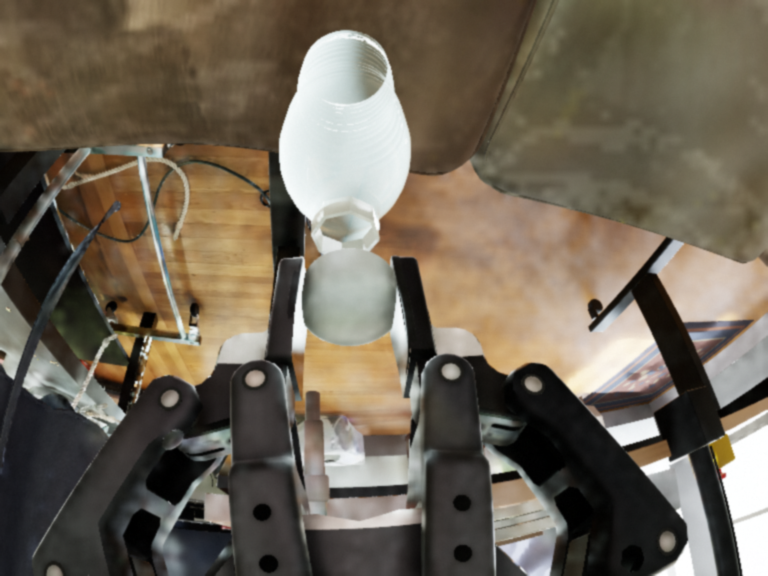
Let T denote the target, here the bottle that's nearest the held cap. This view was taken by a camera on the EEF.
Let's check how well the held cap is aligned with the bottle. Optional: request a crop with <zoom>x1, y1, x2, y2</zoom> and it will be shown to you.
<zoom>240, 140, 450, 350</zoom>
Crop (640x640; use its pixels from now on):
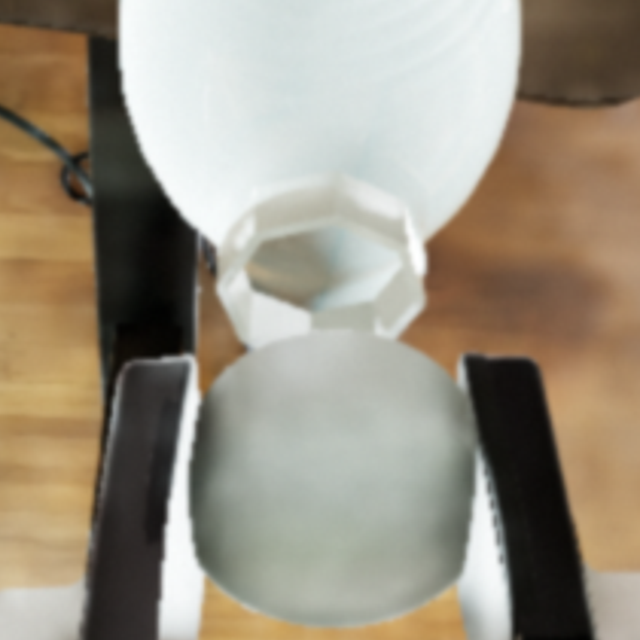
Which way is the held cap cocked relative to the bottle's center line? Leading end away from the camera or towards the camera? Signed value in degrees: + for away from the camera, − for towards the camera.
13.3
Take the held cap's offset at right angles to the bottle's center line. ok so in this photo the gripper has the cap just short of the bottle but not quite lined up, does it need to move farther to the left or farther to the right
farther to the left
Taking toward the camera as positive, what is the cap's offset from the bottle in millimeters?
1.7 mm
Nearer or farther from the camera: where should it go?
farther
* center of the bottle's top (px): (321, 296)
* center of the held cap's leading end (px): (334, 451)
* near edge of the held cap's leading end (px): (330, 327)
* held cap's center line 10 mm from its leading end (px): (336, 515)
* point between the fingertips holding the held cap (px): (332, 429)
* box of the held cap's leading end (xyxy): [189, 327, 478, 556]
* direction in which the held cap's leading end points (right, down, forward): [-0.09, -0.62, 0.78]
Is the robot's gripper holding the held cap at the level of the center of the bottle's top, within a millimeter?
no
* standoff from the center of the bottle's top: 24.5 mm
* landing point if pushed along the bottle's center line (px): (328, 285)
